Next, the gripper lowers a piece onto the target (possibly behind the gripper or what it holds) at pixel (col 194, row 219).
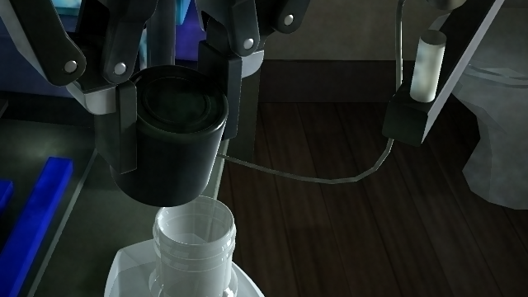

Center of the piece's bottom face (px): (160, 168)
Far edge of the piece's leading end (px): (162, 133)
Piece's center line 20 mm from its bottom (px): (167, 136)
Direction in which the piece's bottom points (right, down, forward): [-0.24, 0.67, 0.70]
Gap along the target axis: 2.7 cm
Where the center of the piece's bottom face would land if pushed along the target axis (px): (160, 218)
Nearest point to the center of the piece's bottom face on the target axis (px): (196, 170)

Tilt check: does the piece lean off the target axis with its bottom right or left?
Left

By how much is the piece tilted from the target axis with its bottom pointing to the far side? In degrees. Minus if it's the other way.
11.7
